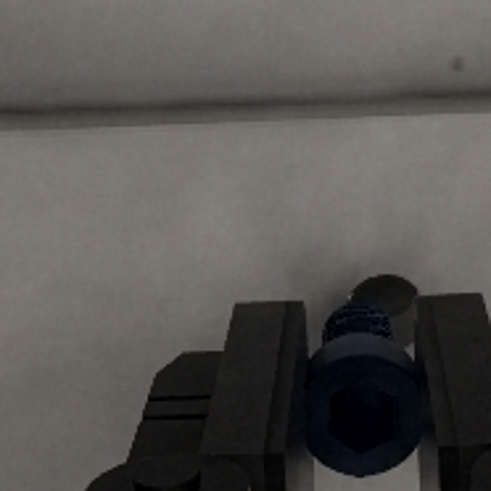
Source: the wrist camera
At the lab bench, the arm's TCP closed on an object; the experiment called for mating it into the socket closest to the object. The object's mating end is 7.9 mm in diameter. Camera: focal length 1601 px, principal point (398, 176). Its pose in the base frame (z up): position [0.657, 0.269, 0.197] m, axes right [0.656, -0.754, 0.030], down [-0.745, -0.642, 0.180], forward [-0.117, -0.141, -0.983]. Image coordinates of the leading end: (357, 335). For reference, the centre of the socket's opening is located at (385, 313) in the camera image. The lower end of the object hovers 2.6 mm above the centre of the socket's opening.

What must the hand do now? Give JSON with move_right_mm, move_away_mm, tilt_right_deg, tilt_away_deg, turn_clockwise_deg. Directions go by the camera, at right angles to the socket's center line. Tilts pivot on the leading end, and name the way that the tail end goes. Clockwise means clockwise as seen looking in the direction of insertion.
{"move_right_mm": 3.3, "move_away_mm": -1.6, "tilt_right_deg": -1, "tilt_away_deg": 0, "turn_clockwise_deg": 0}
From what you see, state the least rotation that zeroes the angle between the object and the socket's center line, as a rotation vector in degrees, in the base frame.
[-1, 0, 0]
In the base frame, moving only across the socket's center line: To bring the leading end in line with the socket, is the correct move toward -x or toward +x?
+x
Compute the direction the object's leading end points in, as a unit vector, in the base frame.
[0.00, 0.01, -1.00]
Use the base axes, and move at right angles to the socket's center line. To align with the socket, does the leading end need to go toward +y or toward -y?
-y
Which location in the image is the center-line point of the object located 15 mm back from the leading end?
(359, 375)
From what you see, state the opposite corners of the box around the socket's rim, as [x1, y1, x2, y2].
[346, 275, 424, 351]
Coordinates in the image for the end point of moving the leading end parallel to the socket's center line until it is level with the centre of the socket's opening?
(357, 328)
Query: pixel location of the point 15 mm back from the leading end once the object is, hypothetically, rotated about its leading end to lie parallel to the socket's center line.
(358, 375)
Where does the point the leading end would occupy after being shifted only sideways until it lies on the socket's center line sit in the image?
(386, 320)
